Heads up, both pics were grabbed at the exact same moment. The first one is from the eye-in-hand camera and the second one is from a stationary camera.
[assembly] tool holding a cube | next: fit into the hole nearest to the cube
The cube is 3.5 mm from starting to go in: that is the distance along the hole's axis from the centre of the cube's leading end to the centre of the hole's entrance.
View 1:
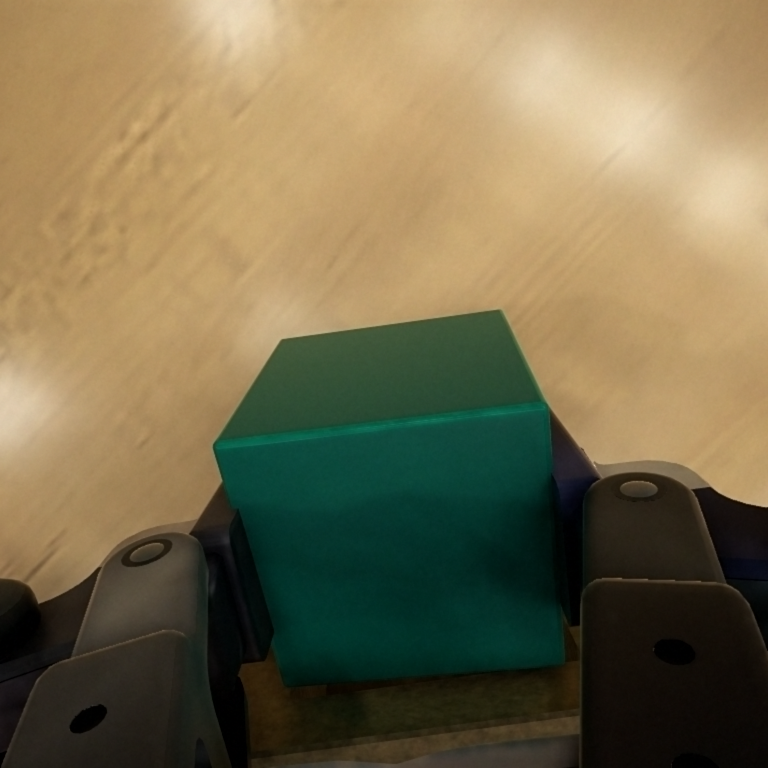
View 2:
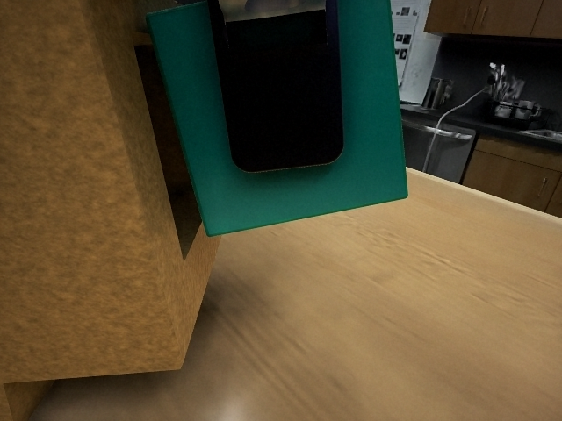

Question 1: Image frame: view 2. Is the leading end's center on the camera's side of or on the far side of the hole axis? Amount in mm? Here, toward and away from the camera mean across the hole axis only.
0 mm
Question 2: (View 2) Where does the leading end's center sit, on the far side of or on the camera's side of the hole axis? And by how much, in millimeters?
0 mm
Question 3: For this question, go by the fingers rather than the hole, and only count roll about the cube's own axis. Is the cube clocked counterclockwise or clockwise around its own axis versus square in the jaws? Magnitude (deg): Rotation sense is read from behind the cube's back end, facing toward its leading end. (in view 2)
clockwise, 2 degrees
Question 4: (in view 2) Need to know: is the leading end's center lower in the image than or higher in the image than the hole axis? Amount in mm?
higher, 2 mm
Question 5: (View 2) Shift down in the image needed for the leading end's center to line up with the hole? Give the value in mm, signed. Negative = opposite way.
2
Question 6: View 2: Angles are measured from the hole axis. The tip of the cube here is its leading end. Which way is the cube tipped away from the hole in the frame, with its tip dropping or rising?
dropping
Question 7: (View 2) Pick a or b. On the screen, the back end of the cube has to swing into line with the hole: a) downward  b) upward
a
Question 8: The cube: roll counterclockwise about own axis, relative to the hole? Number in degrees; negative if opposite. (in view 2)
-6
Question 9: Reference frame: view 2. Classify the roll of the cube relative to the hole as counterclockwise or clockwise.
clockwise
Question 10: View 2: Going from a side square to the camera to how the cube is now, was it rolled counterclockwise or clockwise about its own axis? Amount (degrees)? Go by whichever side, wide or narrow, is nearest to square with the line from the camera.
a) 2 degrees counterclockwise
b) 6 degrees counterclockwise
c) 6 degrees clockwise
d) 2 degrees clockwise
a
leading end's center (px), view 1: (420, 581)
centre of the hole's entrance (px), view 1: (422, 590)
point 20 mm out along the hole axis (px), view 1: (410, 497)
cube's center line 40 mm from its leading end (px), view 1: (389, 389)
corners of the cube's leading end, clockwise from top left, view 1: (322, 522), (520, 502), (567, 669), (283, 690)
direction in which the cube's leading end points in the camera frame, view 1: [0.15, 0.92, 0.37]
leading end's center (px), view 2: (199, 127)
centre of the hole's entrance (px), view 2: (187, 136)
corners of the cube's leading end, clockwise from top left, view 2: (141, 11), (193, 46), (229, 189), (206, 238)
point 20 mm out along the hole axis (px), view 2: (263, 129)
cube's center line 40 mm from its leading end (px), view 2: (352, 95)
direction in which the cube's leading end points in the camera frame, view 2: [-0.98, 0.19, 0.04]
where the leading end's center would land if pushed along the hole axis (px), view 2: (185, 128)
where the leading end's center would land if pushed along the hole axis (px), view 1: (422, 597)
